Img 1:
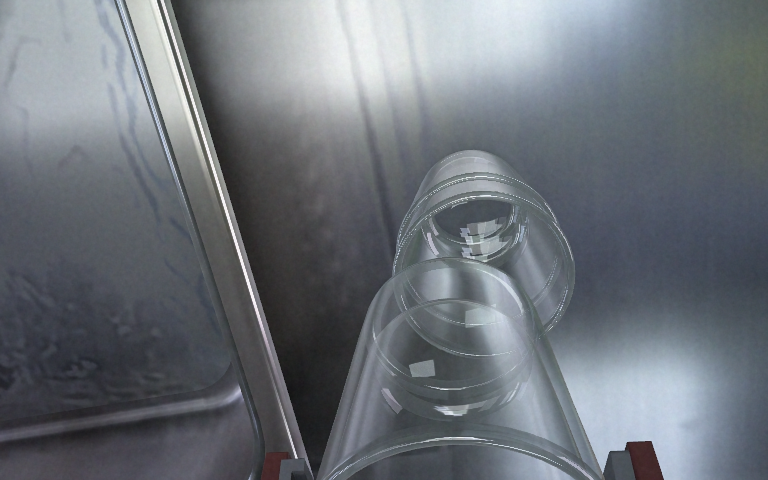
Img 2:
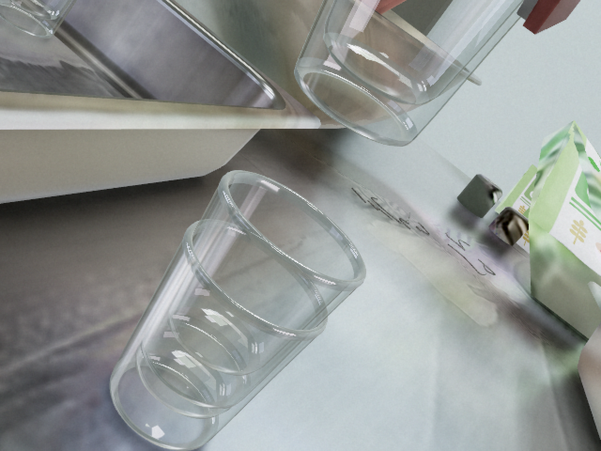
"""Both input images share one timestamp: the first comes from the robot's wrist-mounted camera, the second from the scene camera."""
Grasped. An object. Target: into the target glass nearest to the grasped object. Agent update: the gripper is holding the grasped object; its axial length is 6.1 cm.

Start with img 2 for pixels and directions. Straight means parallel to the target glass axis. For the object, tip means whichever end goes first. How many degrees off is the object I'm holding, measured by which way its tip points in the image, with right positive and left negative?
4°
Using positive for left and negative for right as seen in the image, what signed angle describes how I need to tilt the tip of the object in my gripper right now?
4°
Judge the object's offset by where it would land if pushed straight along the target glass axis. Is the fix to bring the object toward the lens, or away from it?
Toward the lens, 7.5 mm.
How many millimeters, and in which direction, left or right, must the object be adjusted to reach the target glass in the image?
7.4 mm, right
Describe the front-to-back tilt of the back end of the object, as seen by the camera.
Leaning toward the camera
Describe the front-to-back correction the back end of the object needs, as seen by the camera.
Leaning away from the camera
